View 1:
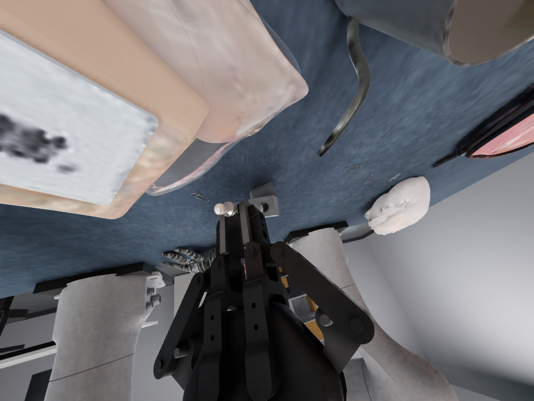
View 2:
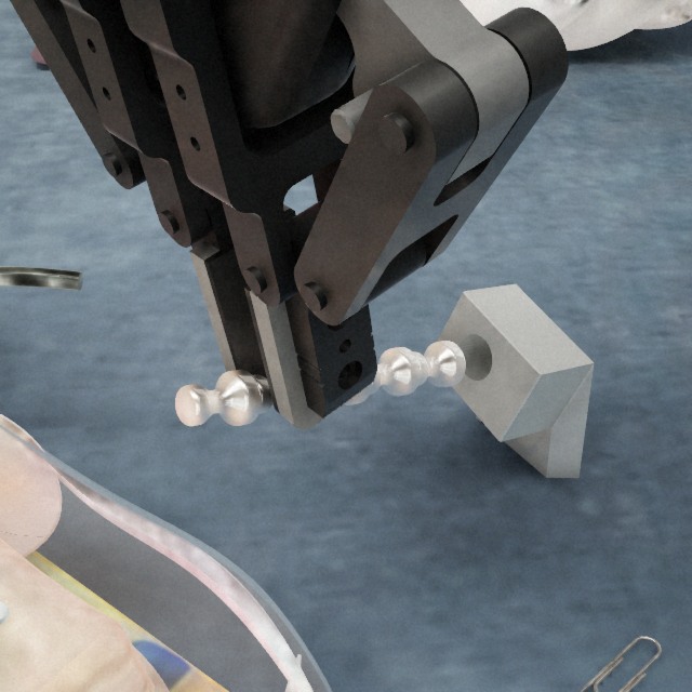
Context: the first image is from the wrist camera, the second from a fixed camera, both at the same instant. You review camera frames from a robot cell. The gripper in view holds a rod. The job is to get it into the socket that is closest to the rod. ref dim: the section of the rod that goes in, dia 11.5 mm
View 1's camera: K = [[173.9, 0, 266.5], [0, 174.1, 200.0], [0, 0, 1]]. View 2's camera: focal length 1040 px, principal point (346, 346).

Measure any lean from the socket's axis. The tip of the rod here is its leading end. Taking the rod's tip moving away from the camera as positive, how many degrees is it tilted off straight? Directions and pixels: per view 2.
4°
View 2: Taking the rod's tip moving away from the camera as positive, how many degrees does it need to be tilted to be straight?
-4°
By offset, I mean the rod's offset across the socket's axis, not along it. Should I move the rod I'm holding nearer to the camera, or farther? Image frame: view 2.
I should move it farther.
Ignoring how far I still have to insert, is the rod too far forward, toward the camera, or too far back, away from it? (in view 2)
It's too far forward.
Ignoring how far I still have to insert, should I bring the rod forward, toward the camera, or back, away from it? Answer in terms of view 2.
I should bring it back.
